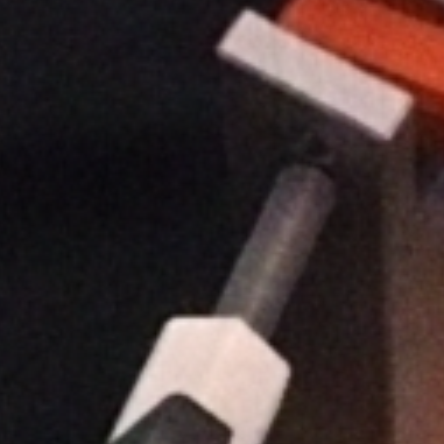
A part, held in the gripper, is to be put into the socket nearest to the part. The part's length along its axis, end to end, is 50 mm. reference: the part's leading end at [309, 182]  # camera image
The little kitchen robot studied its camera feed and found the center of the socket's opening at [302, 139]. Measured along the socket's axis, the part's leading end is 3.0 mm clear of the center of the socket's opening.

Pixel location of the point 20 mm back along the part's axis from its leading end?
[249, 309]
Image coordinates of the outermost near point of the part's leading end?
[320, 163]
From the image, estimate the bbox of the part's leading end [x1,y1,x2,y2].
[281, 159, 338, 205]
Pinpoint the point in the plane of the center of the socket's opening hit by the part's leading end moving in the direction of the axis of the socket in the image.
[325, 159]
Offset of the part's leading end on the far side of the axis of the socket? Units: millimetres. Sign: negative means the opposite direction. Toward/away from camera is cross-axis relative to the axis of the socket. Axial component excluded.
0.9
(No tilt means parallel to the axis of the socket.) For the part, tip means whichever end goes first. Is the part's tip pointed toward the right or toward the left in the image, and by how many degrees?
Toward the left, 6°
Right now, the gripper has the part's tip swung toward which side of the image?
Left
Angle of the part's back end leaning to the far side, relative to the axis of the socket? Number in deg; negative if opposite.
-25
